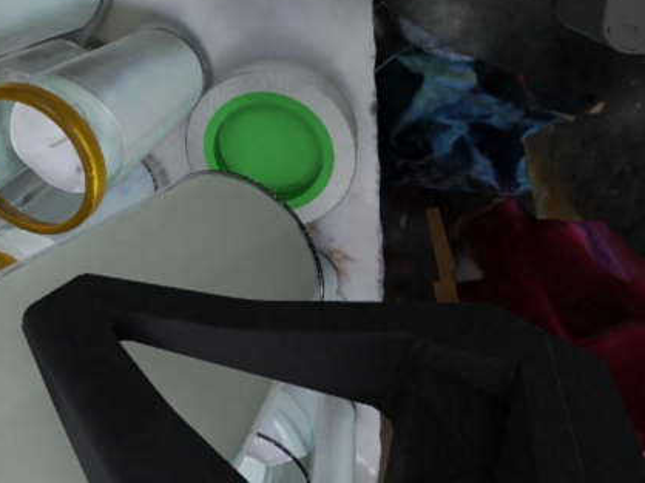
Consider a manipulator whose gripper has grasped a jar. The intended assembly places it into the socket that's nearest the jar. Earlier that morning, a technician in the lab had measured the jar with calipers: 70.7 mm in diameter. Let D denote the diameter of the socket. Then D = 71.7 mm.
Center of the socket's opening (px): (266, 154)
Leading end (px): (228, 265)
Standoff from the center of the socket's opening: 131 mm
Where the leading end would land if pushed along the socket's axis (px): (286, 124)
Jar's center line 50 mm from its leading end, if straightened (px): (174, 394)
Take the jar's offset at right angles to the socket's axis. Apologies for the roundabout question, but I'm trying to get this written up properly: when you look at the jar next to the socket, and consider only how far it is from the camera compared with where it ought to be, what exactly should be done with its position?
Move it farther from the camera
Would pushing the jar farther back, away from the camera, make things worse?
No
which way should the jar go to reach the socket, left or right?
left
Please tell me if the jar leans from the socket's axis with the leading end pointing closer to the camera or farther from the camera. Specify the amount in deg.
Farther, 6°
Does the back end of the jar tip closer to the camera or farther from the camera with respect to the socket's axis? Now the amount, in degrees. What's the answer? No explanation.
Closer, 6°
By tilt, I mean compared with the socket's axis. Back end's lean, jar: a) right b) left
b
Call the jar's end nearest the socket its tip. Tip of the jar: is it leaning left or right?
Right.
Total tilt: 16°
